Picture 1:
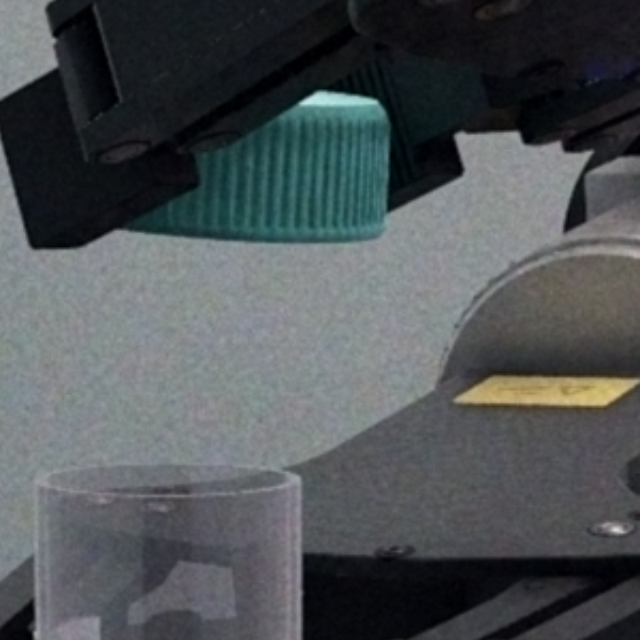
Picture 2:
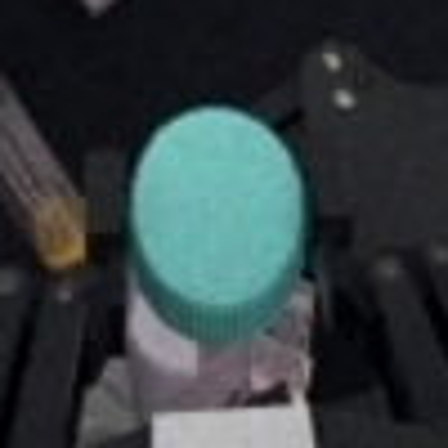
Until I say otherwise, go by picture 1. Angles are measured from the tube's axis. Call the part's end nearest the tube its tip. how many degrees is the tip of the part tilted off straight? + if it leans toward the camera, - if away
-3.8°

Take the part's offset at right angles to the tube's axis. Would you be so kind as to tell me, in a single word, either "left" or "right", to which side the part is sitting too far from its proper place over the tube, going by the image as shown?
right

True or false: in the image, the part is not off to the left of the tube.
True

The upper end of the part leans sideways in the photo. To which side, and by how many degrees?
Right, 4.1°

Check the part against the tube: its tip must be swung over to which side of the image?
Right

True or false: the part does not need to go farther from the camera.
True
